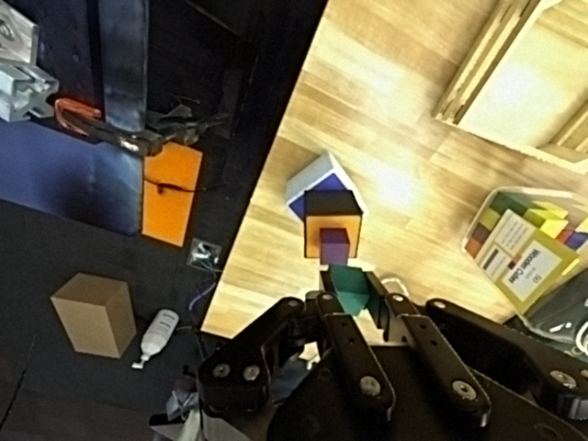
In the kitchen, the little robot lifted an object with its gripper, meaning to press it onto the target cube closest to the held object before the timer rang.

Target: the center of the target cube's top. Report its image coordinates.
(335, 255)
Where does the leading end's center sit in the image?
(341, 276)
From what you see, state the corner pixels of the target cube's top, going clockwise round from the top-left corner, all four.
(321, 243), (351, 243), (347, 266), (319, 265)
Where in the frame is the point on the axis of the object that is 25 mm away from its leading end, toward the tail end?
(346, 304)
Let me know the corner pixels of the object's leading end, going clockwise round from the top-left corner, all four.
(329, 262), (362, 267), (352, 288), (321, 284)
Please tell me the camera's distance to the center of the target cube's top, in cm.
20.4 cm
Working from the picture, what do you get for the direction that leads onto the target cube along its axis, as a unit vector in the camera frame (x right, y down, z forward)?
[0.04, -0.53, 0.85]
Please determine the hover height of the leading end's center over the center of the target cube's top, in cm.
2.69 cm
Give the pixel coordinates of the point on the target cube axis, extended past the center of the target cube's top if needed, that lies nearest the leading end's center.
(339, 278)
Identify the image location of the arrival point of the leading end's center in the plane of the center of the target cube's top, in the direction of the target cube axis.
(336, 253)
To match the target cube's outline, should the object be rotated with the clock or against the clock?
against
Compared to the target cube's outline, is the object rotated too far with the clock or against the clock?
with
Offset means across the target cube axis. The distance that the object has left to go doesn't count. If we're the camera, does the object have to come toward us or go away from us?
away from us
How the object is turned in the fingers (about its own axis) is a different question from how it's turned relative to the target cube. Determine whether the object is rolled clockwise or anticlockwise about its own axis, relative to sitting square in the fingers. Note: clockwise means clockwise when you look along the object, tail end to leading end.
clockwise
